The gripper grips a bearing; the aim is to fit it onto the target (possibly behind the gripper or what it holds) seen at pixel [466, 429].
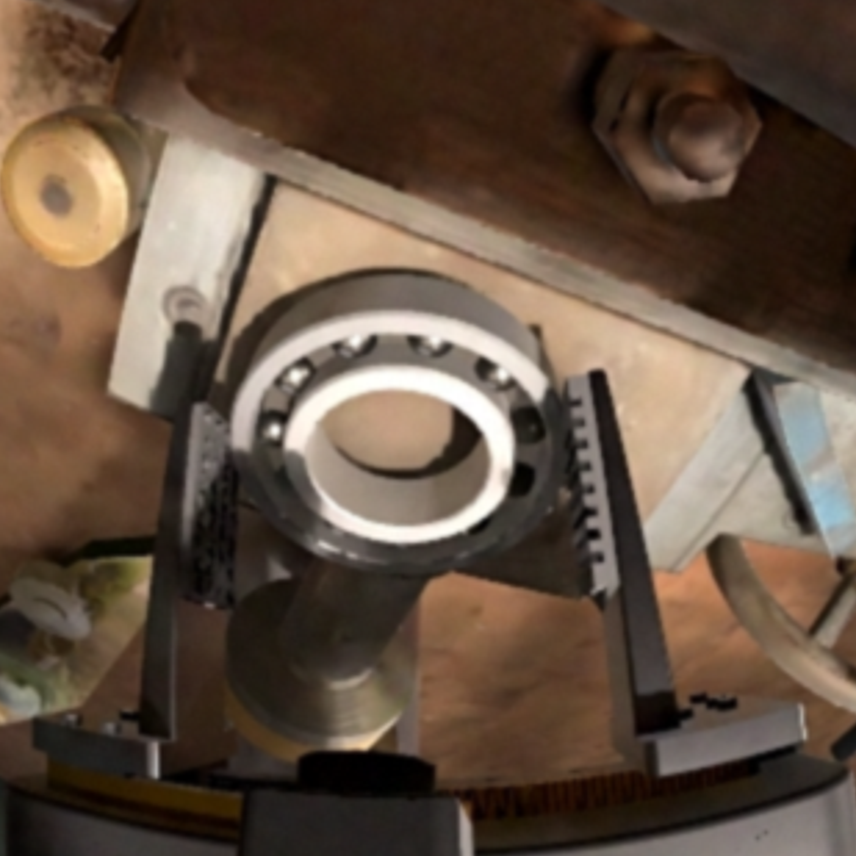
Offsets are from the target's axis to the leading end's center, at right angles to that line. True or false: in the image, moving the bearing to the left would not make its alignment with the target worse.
False
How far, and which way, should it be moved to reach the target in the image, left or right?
14.6 mm right
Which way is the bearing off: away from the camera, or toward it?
toward
